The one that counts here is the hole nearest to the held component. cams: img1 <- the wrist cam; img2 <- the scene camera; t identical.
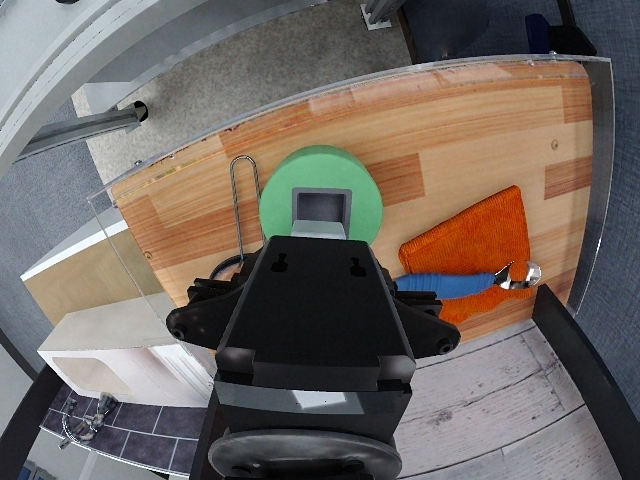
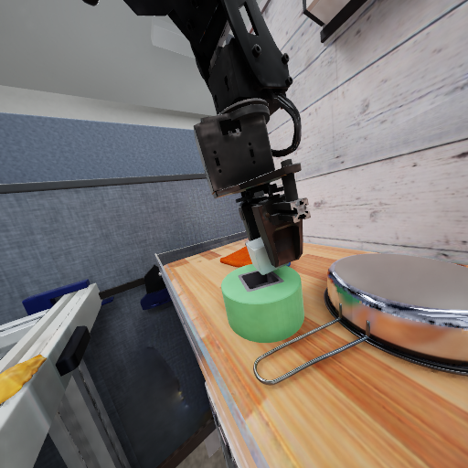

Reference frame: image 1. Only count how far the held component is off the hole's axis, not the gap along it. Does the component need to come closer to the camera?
Yes.

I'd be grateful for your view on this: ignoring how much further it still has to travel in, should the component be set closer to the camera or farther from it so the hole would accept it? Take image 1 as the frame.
closer

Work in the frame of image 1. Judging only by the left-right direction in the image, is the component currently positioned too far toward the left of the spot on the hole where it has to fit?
Yes

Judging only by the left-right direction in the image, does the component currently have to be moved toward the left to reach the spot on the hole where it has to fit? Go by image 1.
No

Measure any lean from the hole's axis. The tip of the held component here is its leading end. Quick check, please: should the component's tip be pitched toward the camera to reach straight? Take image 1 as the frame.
Yes

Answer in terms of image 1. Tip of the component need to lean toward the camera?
Yes
